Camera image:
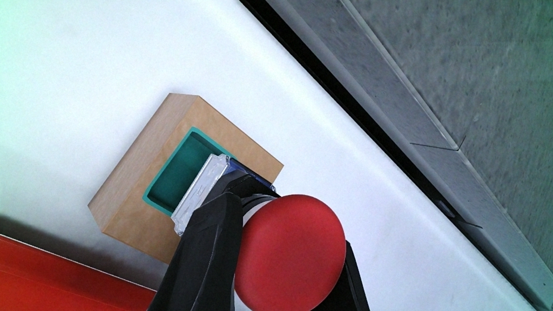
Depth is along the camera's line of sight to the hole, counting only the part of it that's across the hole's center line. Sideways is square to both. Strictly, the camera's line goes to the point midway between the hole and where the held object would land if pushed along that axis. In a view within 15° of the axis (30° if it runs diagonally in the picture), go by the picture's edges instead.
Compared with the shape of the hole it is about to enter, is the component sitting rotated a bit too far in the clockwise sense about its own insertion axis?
No

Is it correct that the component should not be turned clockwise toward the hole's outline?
No

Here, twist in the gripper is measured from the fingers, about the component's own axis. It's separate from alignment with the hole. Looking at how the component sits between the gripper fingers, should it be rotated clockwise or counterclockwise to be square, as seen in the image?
Counterclockwise

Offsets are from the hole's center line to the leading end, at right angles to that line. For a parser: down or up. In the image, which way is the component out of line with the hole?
down

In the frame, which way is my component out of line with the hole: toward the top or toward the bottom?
bottom

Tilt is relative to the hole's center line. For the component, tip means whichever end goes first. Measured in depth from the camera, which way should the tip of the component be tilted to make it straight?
Toward the camera
